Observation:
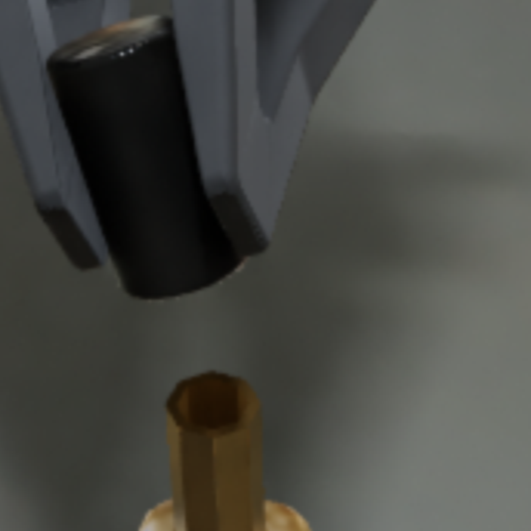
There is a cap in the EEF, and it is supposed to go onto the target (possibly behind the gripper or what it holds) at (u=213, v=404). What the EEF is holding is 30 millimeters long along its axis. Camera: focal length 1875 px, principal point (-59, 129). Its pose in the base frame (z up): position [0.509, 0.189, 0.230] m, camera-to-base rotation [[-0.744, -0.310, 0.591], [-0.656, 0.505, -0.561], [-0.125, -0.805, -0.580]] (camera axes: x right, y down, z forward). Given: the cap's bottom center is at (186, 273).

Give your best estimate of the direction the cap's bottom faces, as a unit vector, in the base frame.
[-0.39, 0.12, -0.91]
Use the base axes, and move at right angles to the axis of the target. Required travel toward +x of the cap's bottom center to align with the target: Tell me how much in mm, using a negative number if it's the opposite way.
1
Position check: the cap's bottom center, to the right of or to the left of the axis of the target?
left
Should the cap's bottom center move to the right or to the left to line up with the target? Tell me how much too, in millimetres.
right, 2 mm
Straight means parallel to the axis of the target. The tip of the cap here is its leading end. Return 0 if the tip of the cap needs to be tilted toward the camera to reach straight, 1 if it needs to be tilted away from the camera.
1
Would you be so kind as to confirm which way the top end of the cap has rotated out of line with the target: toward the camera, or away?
Away
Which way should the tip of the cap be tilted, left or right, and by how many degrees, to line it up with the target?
Left, 14 degrees
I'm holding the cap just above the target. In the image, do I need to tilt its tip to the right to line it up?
No
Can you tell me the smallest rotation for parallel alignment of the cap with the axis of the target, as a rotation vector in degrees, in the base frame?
[-7, -23, 0]
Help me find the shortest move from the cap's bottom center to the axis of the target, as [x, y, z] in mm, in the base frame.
[0.6, -4.5, 0.0]
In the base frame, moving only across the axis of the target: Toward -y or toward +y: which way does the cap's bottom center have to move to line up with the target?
-y
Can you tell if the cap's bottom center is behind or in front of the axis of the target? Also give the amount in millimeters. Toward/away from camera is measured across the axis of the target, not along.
in front, 4 mm
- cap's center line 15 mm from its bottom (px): (147, 155)
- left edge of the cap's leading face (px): (121, 291)
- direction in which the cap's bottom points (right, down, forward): [0.33, 0.92, 0.23]
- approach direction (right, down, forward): [0.12, 0.81, 0.58]
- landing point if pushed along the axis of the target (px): (196, 427)
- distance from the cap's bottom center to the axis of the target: 5 mm
